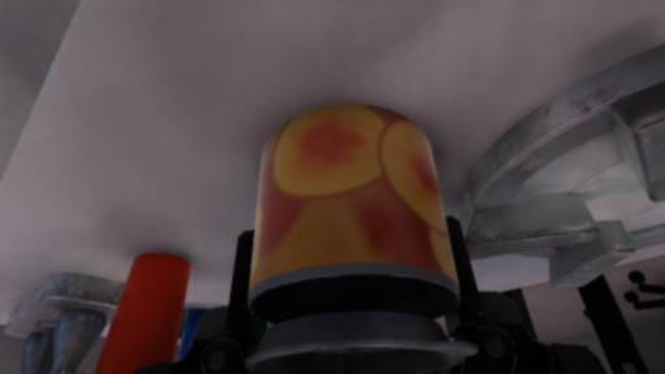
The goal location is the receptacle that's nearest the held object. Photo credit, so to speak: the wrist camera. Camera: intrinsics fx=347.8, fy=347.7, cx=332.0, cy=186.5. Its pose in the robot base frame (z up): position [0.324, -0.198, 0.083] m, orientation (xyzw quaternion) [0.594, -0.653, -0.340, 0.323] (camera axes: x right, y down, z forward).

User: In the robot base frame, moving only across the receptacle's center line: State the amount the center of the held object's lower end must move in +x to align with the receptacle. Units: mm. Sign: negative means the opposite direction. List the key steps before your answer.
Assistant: Move right ≈ 0.7 mm, along [-0.03, -1.00, 0.00]
Move away from the camera ≈ -12.0 mm, along [-1.00, 0.03, 0.00]
x: 0.7 × -0.03 + -12.0 × -1.0 = 12.0 mm
Answer: 12.0
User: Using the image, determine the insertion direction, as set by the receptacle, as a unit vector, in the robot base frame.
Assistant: [0.00, 0.00, -1.00]
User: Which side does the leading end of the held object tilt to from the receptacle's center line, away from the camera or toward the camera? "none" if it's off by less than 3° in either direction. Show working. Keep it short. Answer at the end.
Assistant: If it were straight, the held object would be seen about 79° from end-on
It's seen about 78° from end-on
Its back end leans 79 - 78 = 1° toward the camera, so its leading end points away from the camera
Answer: none
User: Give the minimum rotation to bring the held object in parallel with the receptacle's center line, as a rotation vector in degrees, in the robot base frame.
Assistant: [-1, -1, 0]
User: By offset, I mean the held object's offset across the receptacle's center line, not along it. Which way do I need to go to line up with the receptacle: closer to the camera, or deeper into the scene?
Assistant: Closer to the camera.
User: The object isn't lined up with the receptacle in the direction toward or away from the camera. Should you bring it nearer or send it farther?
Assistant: Nearer
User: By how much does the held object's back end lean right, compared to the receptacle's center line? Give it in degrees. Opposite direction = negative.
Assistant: 1
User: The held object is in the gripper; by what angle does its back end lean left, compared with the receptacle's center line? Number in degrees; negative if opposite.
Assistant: -1
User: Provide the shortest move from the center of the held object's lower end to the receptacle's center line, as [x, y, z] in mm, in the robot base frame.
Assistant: [12.0, -1.0, 0.0]
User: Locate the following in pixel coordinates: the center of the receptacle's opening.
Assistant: (353, 310)
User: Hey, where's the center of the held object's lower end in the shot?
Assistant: (352, 334)
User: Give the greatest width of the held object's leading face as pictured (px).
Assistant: 179
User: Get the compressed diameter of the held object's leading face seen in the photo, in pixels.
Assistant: 40
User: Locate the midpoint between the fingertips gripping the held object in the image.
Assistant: (346, 219)
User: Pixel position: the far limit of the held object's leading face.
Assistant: (353, 350)
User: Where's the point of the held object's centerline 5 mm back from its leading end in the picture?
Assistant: (353, 351)
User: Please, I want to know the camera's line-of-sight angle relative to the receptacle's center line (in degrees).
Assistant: 76
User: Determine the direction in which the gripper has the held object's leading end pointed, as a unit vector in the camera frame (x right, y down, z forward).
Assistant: [-0.03, -0.82, 0.57]
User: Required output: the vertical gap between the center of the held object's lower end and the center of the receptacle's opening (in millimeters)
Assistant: 4.6
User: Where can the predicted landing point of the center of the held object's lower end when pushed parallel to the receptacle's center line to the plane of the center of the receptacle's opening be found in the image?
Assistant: (351, 319)
